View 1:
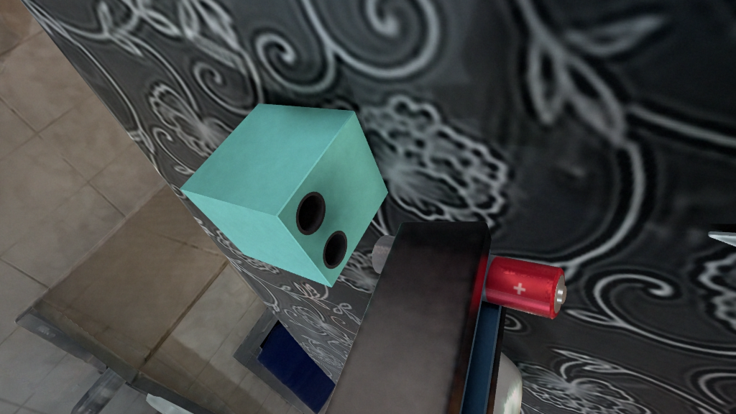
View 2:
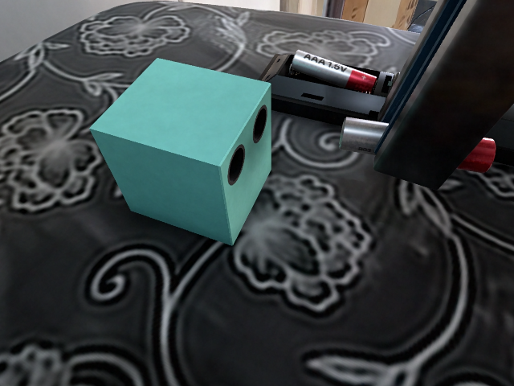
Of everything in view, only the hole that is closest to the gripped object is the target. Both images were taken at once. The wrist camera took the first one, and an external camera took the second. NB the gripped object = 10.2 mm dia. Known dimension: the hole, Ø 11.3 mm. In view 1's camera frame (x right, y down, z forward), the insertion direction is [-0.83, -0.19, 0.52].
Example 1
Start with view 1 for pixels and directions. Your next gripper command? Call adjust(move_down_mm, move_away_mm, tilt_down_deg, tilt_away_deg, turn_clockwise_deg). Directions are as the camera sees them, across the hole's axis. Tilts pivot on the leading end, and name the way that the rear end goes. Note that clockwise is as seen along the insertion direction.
adjust(-5.7, 1.9, 3, 6, 0)
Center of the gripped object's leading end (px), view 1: (381, 253)
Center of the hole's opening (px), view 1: (311, 213)
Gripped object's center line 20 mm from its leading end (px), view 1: (451, 269)
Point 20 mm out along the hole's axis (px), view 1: (365, 227)
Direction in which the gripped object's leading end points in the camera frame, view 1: [-0.79, -0.11, 0.61]
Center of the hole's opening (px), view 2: (260, 124)
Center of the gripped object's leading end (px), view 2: (341, 133)
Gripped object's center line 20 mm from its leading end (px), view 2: (406, 143)
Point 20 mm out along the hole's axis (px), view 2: (315, 138)
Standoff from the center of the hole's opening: 28.0 mm
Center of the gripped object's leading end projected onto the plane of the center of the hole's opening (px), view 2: (258, 112)
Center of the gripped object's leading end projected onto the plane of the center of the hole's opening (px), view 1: (302, 230)

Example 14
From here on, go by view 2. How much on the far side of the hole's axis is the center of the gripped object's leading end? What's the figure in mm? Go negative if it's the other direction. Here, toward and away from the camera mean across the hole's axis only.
-4.8

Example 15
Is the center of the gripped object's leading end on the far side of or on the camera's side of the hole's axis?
Camera's side
